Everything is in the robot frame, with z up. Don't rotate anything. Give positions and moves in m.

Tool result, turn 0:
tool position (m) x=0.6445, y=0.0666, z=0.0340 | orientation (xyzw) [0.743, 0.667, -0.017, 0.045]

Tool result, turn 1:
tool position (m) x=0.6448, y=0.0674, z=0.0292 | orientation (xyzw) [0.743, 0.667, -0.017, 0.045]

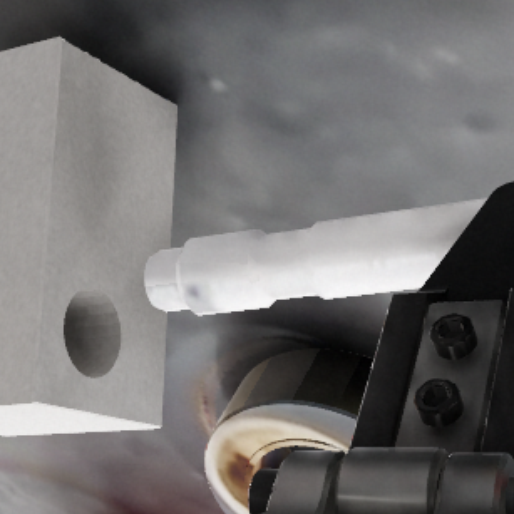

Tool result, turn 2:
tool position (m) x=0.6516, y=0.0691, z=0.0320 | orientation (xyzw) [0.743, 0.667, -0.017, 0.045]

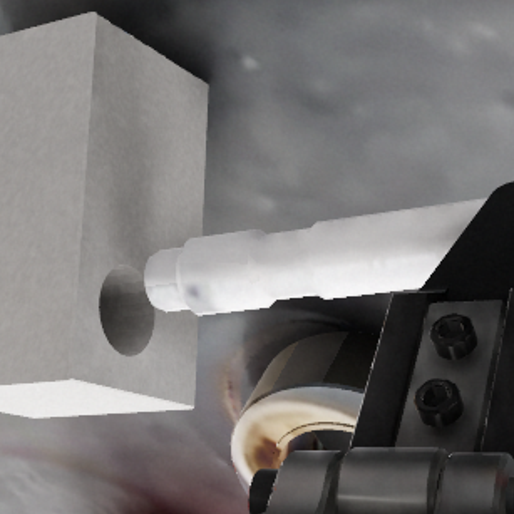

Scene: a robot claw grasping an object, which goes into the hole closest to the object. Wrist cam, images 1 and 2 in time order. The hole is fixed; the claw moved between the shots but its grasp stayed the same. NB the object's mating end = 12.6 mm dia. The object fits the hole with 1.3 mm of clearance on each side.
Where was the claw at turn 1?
x=0.6448, y=0.0674, z=0.0292
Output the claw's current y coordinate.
0.0691
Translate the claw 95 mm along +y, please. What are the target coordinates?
x=0.6516, y=0.1641, z=0.0320
